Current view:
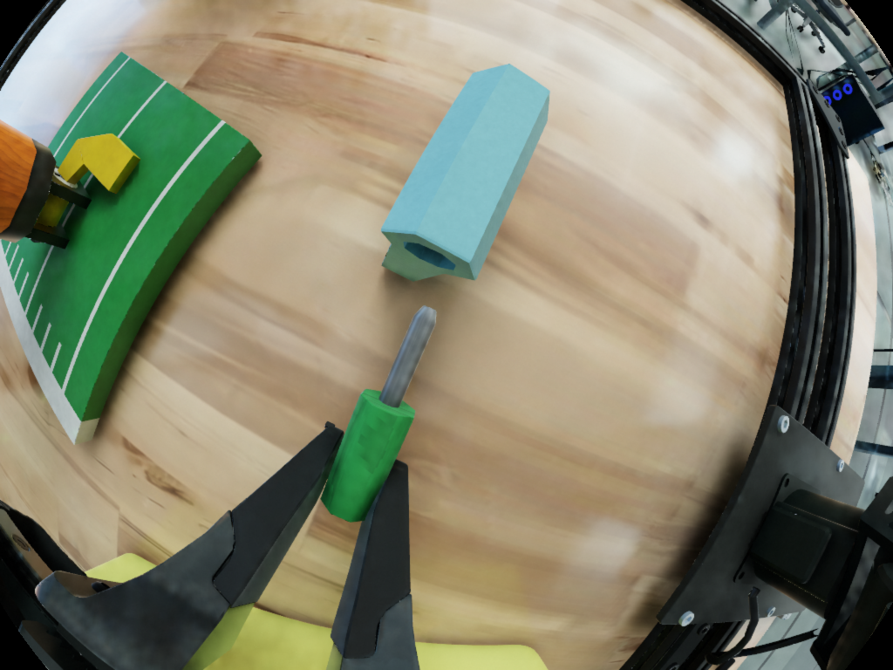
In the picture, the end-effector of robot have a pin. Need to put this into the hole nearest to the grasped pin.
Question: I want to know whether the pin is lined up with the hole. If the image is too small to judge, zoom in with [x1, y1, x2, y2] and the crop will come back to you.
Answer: [200, 130, 610, 540]
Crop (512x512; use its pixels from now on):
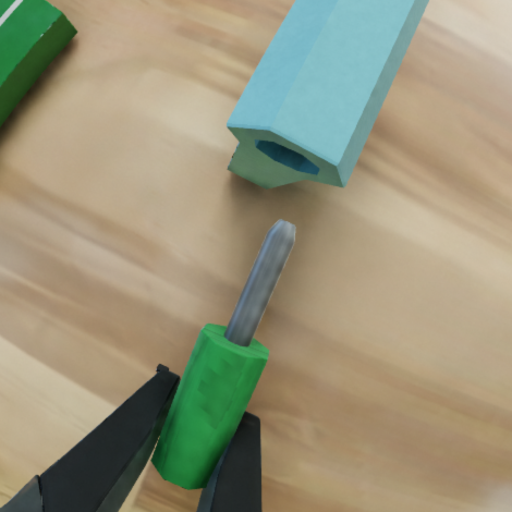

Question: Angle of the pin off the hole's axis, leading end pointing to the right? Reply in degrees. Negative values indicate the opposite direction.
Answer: -1

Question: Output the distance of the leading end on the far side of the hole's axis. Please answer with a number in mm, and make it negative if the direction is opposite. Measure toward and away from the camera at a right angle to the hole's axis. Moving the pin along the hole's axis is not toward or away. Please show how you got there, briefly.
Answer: Leading end at [287, 222], hole at [286, 157]
Gap along the axis ≈ 12.4 mm
Pushed straight in, it lands at [316, 160]
Its miss has a component of 10.5 px nearer to the camera
Scale that way ≈ 1.31 px/mm
Offset = 10.5 / 1.31 = 8.0 mm
Answer: -8.0

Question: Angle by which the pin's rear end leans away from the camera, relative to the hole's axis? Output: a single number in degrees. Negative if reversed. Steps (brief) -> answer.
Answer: Leading end at [287, 222]
50 mm back along its center line: [188, 454]
If it were straight, that would be at [179, 466]
The difference has a component of 13.7 px further from the camera
At about 2.24 px/mm, that's 13.7 / 2.24 = 6.1 mm
Its rear end leans asin(6.1 / 50) = 7° that way, so its leading end points nearer to the camera
Answer: +7
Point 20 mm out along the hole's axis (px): [243, 250]
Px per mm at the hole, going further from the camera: 1.2
